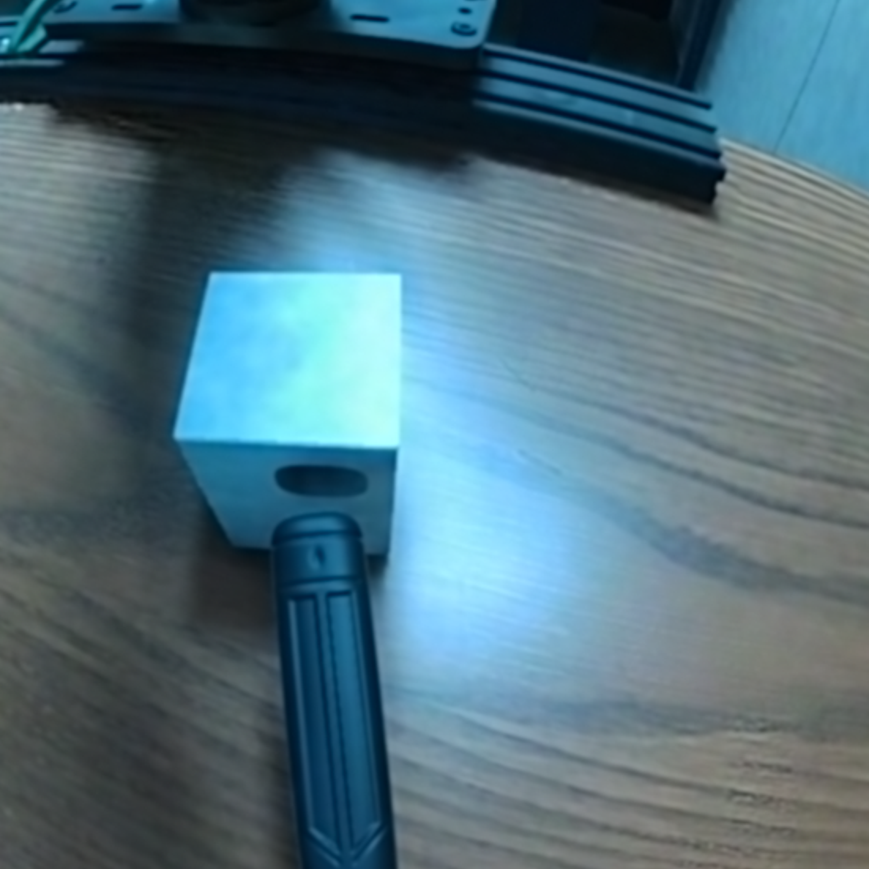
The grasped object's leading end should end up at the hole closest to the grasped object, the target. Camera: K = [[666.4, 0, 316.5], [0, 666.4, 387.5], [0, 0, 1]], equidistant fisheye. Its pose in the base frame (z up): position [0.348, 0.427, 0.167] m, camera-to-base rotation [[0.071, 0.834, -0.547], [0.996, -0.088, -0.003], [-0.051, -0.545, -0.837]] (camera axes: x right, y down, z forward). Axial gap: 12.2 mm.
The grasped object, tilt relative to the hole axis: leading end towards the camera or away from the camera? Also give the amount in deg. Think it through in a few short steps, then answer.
If it were straight, the grasped object would be seen about 68° from end-on
It's seen about 68° from end-on
Its tail end leans 68 - 68 = 0°
=> 0 deg
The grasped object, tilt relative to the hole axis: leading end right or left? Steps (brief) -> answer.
Leading end at (314, 517)
50 mm back along its center line: (343, 809)
If it were straight, that would be at (288, 809)
The difference has a component of 55.4 px right
At about 6.54 px/mm, that's 55.4 / 6.54 = 8.5 mm
Its tail end leans asin(8.5 / 50) = 10° that way, so its leading end points left
=> Left
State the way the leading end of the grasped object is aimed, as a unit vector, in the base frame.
[-1.00, -0.02, 0.00]
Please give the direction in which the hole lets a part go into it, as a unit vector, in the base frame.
[-0.99, 0.15, 0.00]
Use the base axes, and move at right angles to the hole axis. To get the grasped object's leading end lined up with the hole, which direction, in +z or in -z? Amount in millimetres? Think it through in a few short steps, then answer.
Move right ≈ 0.6 mm, along [0.15, 0.98, -0.08]
Move away from the camera ≈ 11.3 mm, along [-0.01, -0.08, -1.00]
z: 0.6 × -0.08 + 11.3 × -1.0 = -11.3 mm
=> 11.3 mm -z
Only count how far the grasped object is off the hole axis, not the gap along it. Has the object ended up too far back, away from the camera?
No
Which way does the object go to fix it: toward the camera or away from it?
Away from the camera, 11.3 mm.
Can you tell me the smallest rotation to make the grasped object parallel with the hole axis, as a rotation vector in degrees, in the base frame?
[0, 0, -10]
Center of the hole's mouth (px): (321, 481)
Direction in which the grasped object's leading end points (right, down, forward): [-0.09, -0.83, 0.55]
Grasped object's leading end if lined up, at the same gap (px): (316, 539)
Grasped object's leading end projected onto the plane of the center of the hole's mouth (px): (320, 455)
